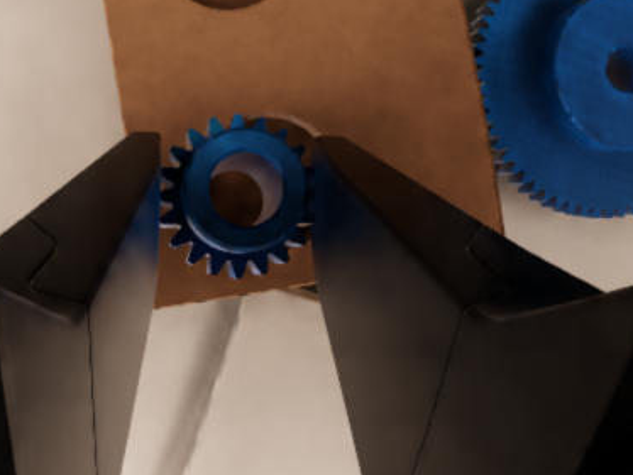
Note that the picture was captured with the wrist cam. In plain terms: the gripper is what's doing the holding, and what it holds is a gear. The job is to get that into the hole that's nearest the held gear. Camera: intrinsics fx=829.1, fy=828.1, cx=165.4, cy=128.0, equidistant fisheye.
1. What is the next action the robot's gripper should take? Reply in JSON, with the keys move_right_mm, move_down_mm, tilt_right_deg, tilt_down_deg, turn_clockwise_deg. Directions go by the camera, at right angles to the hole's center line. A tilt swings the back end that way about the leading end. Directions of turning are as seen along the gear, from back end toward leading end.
{"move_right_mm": 6.1, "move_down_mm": -2.6, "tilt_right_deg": -6, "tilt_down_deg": 6, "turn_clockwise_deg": 0}
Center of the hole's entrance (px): (269, 182)
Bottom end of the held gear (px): (232, 201)
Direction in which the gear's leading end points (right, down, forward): [0.00, 0.16, 0.99]

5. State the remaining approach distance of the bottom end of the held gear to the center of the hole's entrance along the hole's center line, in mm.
Hard to tell when looking along the axis: roughly 12 to 27 mm. A look from the side would help.
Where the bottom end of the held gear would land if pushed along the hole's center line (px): (234, 197)
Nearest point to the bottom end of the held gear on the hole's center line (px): (274, 183)
